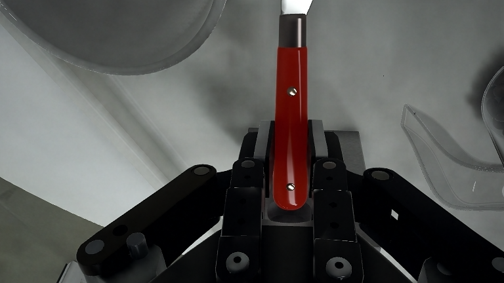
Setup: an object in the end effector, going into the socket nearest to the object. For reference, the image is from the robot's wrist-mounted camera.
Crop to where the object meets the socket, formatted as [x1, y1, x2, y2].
[200, 100, 350, 250]
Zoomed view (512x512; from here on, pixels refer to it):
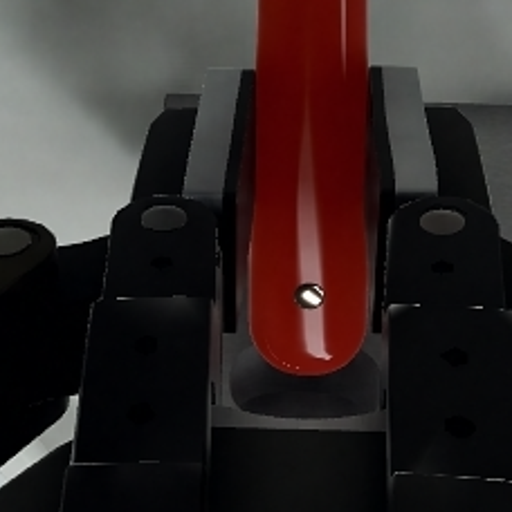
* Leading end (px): [306, 368]
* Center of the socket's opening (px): [305, 381]
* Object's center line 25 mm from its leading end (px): [309, 227]
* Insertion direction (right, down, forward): [0.02, 0.76, 0.64]
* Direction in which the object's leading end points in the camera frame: [0.02, 0.92, 0.39]
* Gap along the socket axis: 2.6 mm
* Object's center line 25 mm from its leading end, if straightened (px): [313, 256]
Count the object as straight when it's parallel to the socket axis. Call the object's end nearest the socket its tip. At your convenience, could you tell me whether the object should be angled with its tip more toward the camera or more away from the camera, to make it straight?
Away
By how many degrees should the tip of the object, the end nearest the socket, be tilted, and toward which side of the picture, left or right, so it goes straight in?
2° to the left
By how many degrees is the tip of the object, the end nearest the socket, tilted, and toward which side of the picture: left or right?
2° to the right
